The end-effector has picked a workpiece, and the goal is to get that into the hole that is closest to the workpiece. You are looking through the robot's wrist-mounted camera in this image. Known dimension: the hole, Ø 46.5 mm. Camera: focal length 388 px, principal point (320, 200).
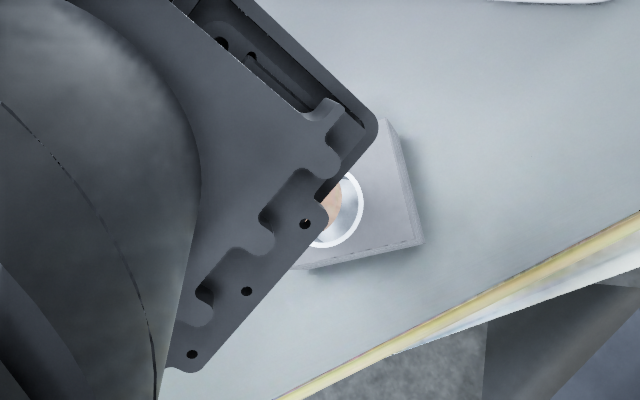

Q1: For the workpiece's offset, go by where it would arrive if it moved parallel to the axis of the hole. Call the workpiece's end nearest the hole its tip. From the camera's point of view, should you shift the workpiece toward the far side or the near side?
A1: The near side
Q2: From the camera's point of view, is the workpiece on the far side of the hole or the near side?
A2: The far side
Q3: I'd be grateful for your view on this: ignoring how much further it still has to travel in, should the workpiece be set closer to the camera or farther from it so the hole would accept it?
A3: closer
